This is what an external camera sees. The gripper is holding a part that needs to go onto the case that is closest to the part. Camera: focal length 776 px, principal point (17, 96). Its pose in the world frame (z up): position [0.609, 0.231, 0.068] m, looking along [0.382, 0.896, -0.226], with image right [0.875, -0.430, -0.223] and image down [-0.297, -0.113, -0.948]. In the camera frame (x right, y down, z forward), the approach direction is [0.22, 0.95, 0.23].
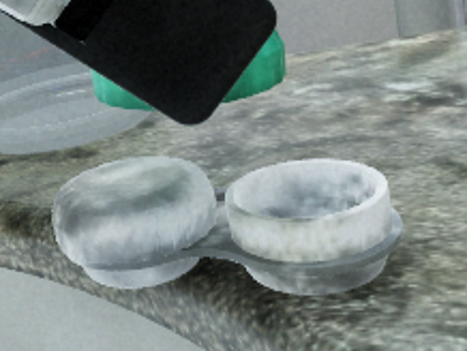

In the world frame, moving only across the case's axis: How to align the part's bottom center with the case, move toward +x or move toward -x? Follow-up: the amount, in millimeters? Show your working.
Move to the right ≈ 16.1 mm, along [0.77, -0.63, 0.00]
Move away from the viewer ≈ 3.4 mm, along [0.63, 0.77, 0.00]
x: 16.1 × 0.77 + 3.4 × 0.63 = 14.5 mm
Answer: +x, 14.5 mm
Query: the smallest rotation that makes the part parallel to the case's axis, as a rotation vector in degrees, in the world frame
[-2, -3, 0]
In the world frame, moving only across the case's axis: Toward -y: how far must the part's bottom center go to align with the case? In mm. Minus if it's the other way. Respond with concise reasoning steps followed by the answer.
Move to the right ≈ 16.1 mm, along [0.77, -0.63, 0.00]
Move away from the viewer ≈ 3.4 mm, along [0.63, 0.77, 0.00]
y: 16.1 × -0.63 + 3.4 × 0.77 = -7.5 mm
Answer: +7.5
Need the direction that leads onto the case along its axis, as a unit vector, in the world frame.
[0.00, 0.00, -1.00]
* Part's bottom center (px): (187, 83)
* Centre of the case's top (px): (303, 187)
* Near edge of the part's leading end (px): (185, 110)
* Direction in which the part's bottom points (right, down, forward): [0.16, 0.96, 0.23]
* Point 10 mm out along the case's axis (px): (295, 134)
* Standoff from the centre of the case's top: 22.8 mm
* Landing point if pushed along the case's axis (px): (210, 206)
